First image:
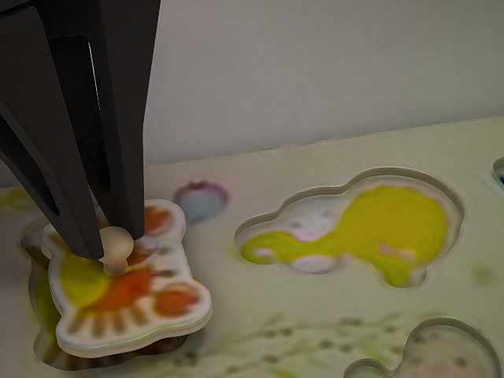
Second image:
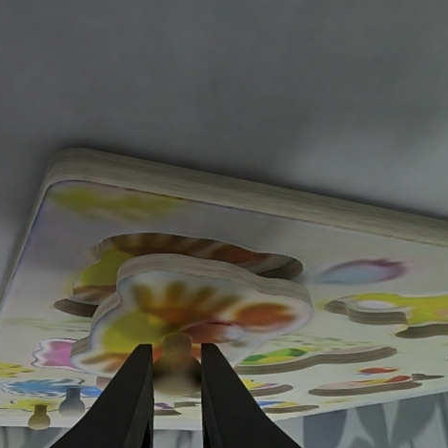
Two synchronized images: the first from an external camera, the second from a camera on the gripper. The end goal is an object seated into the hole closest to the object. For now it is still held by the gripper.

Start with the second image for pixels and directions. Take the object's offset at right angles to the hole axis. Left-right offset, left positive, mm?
-3.2 mm

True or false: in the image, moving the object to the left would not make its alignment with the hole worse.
True

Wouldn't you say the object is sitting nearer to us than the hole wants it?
No

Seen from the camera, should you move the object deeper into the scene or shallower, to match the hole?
Shallower

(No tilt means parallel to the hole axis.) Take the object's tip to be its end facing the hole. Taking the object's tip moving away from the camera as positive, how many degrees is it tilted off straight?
10.6°
